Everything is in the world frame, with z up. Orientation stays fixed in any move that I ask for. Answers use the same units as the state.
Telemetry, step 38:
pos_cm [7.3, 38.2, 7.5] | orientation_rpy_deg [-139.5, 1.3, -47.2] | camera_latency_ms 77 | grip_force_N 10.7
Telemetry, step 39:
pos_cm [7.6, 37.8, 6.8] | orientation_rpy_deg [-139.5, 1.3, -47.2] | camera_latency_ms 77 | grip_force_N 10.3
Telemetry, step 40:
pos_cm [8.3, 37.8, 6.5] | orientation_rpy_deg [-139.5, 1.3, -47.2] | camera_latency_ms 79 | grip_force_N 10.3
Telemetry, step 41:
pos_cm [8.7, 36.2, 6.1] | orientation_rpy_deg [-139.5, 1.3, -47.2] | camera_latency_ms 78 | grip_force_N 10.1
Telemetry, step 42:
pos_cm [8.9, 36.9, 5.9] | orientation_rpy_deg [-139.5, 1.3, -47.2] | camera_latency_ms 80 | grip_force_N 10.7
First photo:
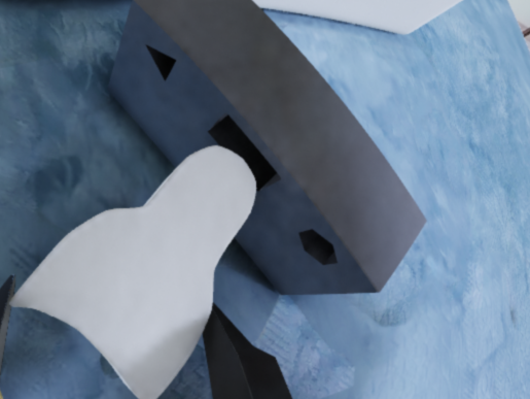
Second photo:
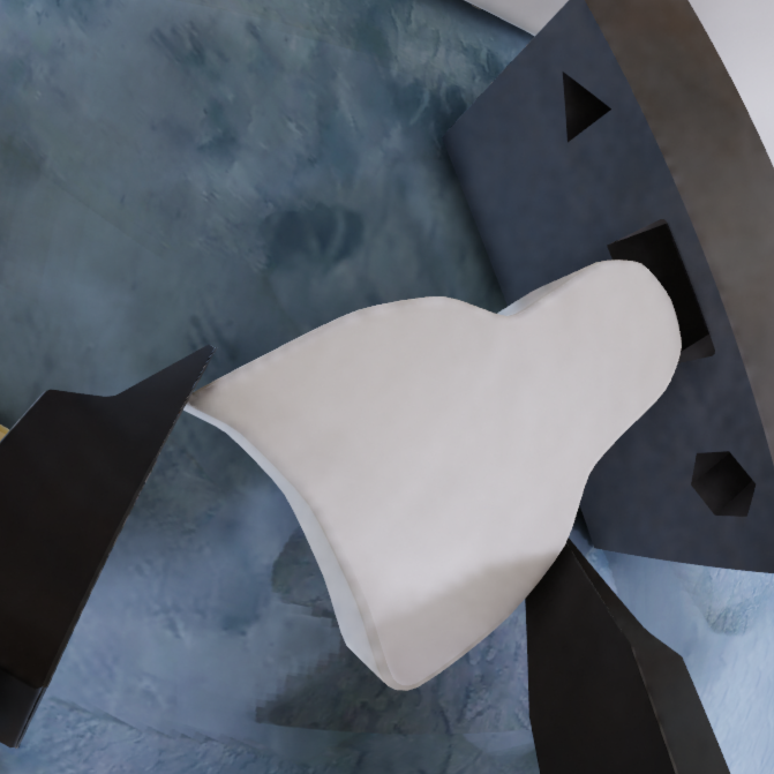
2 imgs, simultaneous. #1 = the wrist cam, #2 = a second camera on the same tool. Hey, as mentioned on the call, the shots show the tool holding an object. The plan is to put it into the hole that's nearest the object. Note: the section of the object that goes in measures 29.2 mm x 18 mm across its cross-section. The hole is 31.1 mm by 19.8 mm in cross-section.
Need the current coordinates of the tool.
[8.9, 36.9, 5.9]
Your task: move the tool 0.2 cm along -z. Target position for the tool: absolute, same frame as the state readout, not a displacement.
[8.9, 36.9, 5.7]
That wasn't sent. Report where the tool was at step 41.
[8.7, 36.2, 6.1]
